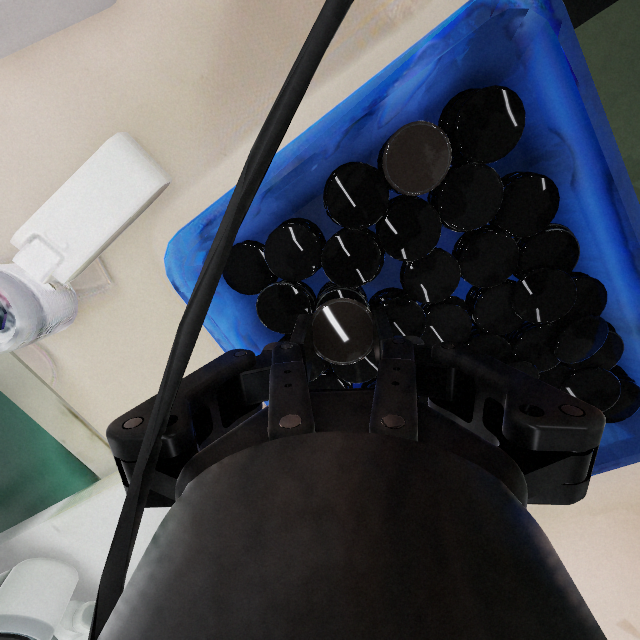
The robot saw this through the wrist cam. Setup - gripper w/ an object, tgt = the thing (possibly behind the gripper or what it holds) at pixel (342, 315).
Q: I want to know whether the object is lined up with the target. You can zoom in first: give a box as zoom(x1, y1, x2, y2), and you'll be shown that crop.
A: zoom(290, 250, 430, 390)
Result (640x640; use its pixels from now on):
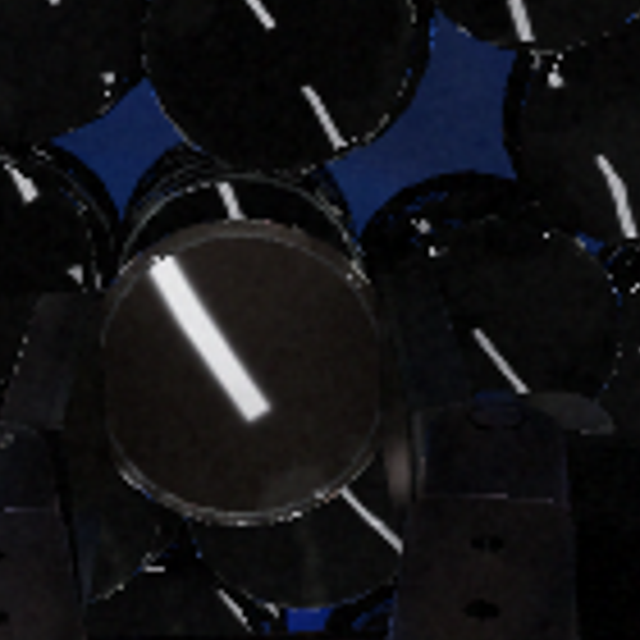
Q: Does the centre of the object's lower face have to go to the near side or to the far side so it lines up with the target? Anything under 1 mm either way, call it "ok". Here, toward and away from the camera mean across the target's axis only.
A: far side
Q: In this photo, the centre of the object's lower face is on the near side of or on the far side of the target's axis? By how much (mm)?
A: near side, 5.6 mm
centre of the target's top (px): x=238, y=297
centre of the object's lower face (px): x=239, y=371
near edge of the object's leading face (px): x=234, y=218
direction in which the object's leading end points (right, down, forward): [0.06, -0.20, 0.98]
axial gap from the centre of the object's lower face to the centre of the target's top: 39.4 mm
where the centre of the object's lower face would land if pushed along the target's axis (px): x=236, y=260
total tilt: 10°
